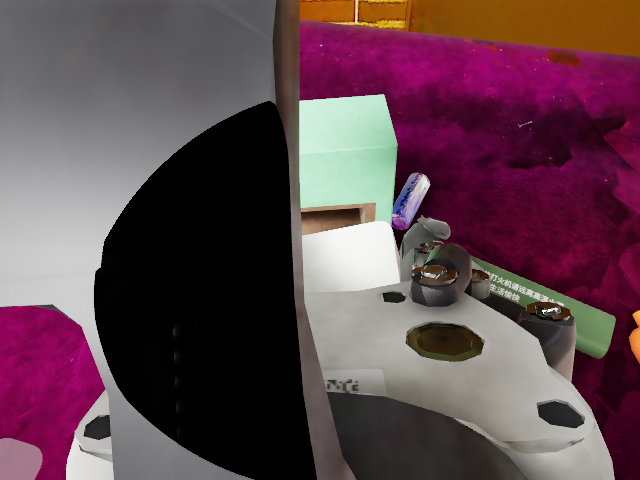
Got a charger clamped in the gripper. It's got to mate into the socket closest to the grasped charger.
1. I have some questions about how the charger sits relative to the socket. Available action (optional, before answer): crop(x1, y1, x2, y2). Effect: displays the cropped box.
crop(170, 50, 450, 330)
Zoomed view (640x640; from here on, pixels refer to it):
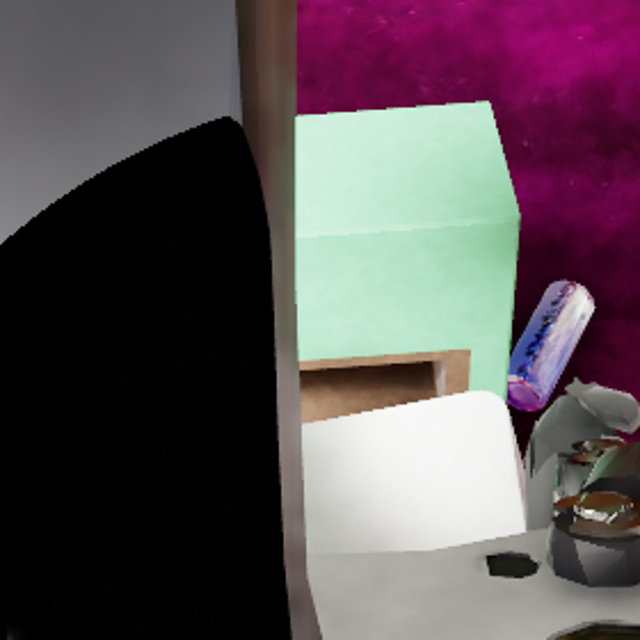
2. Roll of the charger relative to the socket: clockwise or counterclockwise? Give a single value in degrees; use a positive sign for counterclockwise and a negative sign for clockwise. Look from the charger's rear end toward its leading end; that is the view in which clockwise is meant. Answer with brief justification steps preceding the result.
Across its leading end, its midline runs from (290, 461) to (503, 420)
Matched to the socket, that would run from (285, 448) to (504, 435)
So it's rolled about 13° counterclockwise
So: 13
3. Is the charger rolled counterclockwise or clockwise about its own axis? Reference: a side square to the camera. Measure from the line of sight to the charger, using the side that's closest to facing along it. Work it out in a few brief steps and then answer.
Across its leading end, its midline runs from (290, 461) to (503, 420)
Square to the camera, that would run from (285, 449) to (504, 433)
So it's rolled about 11° counterclockwise
So: Counterclockwise
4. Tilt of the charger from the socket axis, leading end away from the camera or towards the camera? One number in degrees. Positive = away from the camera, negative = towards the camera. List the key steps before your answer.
Leading end at (394, 441)
20 mm back along its center line: (401, 536)
If it were straight, that would be at (403, 527)
The difference has a component of 10.3 px away from the camera
At about 3.57 px/mm, that's 10.3 / 3.57 = 2.9 mm
Its rear end leans asin(2.9 / 20) = 8° that way, so its leading end points towards the camera
So: -8
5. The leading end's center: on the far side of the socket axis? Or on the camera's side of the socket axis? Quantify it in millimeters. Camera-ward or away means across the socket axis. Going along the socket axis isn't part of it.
Camera's side, 14.1 mm
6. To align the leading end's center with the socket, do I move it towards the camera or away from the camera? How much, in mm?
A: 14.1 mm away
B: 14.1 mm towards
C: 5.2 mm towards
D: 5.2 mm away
A
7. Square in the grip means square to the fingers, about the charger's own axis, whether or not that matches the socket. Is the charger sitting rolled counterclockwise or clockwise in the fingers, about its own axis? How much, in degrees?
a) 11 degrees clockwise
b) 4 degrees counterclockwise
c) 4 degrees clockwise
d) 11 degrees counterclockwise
d
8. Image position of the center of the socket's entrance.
(337, 407)
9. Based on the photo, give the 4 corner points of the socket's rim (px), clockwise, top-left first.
(223, 375), (445, 359), (443, 437), (238, 451)
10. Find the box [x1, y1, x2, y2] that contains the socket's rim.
[223, 359, 445, 451]
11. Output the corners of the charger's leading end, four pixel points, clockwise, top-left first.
(270, 429), (493, 385), (512, 453), (308, 490)
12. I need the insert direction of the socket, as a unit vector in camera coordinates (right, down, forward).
[-0.04, -0.73, 0.68]
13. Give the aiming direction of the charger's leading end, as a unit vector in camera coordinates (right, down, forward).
[-0.03, -0.82, 0.57]
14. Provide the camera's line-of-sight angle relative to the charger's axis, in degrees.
56 degrees
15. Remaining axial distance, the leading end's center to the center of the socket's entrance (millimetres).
23.9 mm
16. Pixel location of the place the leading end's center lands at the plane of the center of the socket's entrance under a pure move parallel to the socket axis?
(385, 354)
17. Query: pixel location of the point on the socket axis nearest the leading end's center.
(342, 494)
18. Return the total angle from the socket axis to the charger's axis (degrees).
8 degrees
